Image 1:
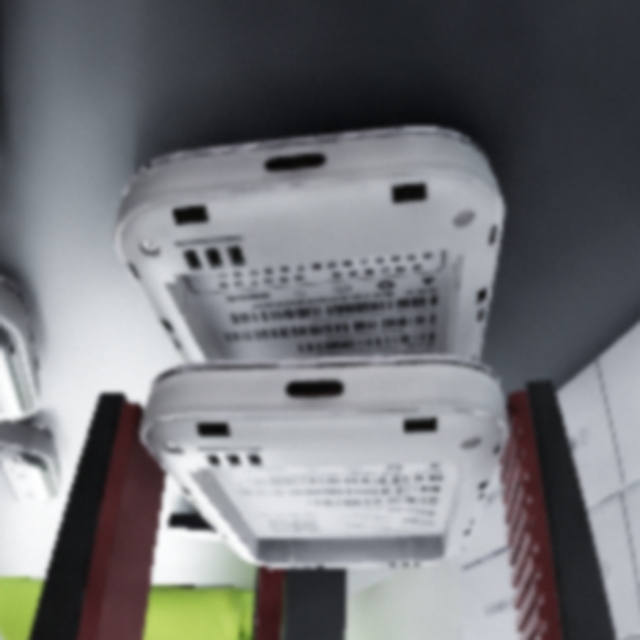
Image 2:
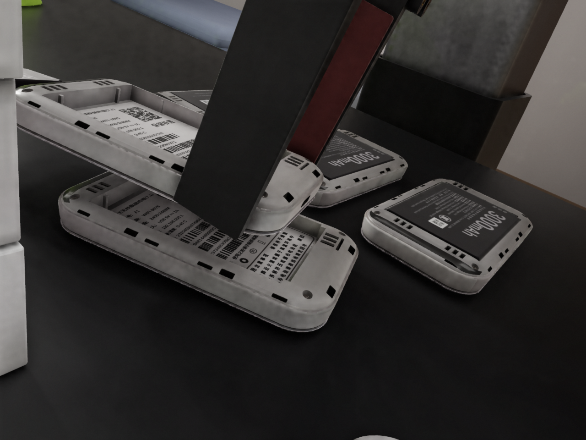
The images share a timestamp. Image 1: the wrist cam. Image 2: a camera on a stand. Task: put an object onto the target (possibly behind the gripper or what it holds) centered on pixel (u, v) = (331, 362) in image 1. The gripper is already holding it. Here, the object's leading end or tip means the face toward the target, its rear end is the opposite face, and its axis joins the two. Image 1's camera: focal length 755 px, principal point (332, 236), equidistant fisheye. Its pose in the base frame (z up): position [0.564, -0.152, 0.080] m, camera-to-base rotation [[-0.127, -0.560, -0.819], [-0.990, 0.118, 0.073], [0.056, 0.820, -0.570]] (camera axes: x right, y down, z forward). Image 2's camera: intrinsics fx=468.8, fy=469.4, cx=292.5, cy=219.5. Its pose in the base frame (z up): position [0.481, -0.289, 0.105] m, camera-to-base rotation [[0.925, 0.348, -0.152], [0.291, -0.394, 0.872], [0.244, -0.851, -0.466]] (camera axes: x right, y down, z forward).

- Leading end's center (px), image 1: (339, 461)
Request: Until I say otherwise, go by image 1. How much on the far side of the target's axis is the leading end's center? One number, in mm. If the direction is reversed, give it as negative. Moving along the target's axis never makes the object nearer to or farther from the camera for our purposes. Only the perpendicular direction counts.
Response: 23.4
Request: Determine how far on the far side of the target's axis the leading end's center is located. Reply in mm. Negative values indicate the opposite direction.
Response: 23.4
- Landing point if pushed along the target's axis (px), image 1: (335, 405)
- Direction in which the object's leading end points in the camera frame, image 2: [-0.30, 0.86, 0.42]
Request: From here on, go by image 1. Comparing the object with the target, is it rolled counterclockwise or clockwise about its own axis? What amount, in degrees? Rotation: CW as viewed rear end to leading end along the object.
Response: Clockwise, 1°
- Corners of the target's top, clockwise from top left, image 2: (52, 192), (147, 151), (359, 235), (322, 309)
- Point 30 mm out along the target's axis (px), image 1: (340, 506)
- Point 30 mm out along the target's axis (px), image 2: (232, 144)
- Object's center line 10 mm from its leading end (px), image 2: (177, 138)
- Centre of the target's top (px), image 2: (218, 215)
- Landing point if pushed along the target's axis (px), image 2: (168, 193)
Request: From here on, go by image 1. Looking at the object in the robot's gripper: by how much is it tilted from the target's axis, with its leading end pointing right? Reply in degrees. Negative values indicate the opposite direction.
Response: 3
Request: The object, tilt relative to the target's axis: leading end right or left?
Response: Right
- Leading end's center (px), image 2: (172, 162)
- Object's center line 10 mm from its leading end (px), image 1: (339, 504)
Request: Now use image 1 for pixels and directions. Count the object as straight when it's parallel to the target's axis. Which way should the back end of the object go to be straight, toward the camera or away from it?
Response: Away from the camera, by 2°.
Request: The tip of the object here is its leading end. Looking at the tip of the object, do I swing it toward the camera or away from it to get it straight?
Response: Toward
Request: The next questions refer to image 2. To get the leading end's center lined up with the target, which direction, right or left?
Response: Right
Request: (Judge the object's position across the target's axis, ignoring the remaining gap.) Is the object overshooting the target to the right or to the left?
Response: left
